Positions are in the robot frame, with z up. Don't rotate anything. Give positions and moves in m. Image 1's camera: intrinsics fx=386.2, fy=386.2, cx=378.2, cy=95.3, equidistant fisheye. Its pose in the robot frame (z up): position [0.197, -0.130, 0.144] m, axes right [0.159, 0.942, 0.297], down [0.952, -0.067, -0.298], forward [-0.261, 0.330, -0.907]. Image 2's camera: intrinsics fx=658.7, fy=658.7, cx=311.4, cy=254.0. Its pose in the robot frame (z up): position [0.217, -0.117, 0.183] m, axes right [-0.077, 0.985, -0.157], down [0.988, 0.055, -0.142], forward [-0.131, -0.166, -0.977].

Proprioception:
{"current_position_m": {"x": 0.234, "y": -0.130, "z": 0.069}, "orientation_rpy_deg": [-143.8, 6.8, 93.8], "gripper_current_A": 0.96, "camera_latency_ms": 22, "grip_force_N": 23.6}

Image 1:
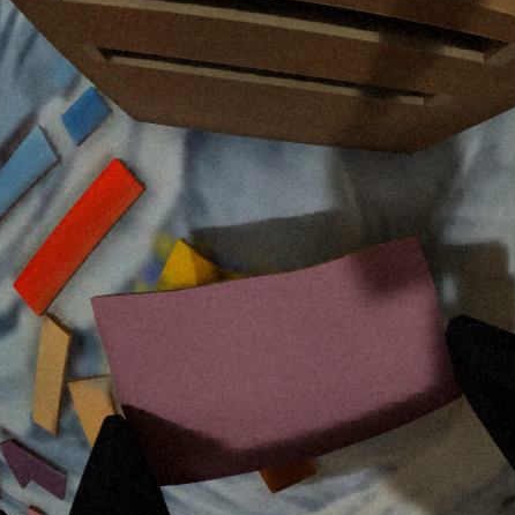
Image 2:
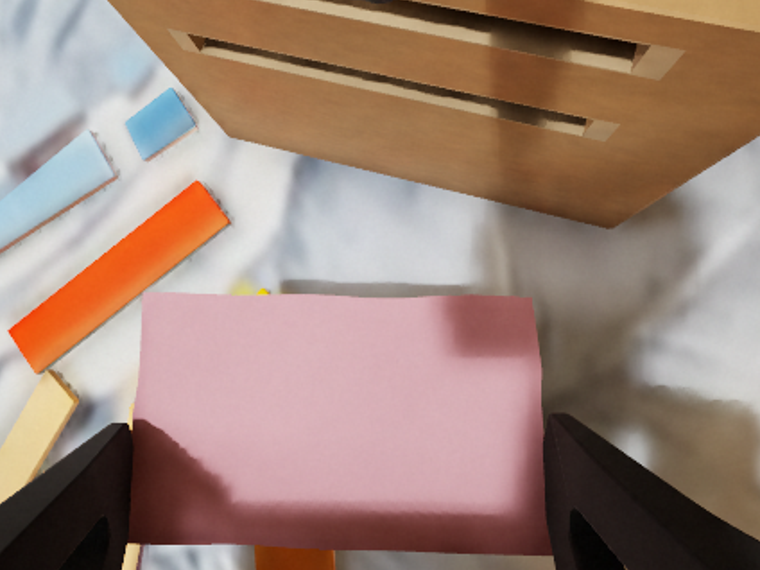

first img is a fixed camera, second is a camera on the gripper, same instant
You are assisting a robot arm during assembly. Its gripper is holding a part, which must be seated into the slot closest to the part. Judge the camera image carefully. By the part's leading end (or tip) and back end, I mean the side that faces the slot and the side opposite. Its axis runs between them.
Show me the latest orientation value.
[-143.8, 6.8, 93.8]
